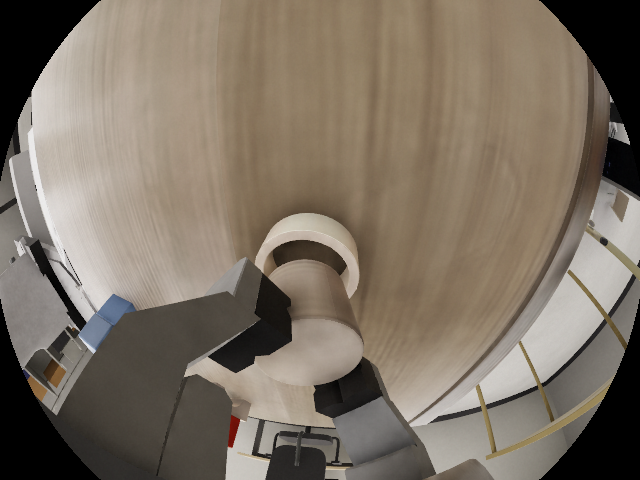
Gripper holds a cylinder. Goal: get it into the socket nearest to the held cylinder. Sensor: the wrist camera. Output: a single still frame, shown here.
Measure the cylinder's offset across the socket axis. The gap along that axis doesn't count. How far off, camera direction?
1.9 mm too far from the camera.
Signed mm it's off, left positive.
-0.8 mm
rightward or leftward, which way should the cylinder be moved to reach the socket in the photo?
leftward
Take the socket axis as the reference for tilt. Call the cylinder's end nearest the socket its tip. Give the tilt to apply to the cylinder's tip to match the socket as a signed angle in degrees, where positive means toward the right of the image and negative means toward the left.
+8.6°
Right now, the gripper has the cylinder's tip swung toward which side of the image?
Left
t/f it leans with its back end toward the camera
true
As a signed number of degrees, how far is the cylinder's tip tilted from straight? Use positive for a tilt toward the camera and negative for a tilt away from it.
-10.0°
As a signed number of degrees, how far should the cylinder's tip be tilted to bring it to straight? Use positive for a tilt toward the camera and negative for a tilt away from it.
+10.0°
